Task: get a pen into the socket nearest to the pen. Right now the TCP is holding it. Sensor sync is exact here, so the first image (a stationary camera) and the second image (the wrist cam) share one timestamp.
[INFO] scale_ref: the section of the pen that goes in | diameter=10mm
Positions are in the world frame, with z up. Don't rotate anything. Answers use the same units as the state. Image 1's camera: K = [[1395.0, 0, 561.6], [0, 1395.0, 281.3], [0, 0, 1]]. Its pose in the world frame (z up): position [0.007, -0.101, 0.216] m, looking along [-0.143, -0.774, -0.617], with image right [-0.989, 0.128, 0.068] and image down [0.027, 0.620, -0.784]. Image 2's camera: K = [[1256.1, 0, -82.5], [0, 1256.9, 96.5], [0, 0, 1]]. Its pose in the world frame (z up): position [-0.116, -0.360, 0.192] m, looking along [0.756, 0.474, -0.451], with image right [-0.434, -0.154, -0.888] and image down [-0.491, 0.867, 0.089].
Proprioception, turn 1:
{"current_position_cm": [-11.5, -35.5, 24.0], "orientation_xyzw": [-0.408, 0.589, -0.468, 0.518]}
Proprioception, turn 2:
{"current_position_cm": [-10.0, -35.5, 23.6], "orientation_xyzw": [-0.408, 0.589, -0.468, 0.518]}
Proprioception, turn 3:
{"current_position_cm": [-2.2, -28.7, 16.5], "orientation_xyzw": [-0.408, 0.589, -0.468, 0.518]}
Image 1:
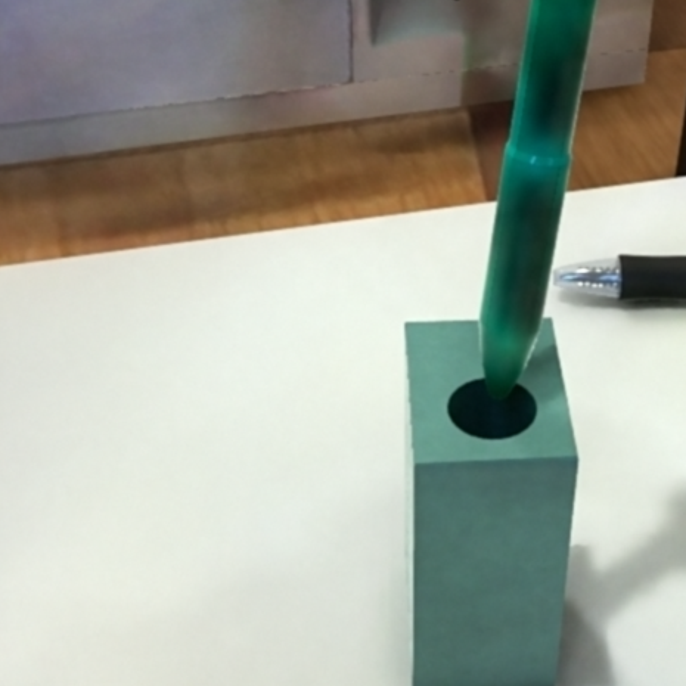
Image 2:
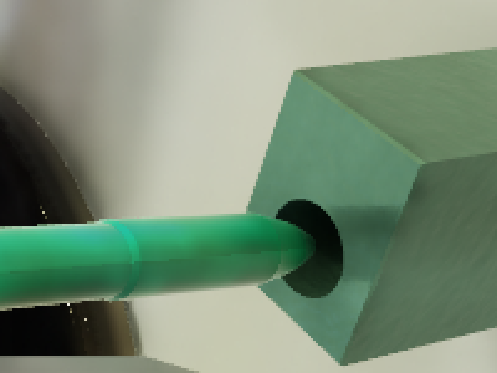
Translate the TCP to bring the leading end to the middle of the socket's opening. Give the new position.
[-2.1, -28.5, 16.4]
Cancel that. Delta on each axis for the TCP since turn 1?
[9.3, 6.8, -7.5]
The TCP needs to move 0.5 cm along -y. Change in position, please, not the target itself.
[0.0, -0.5, 0.0]
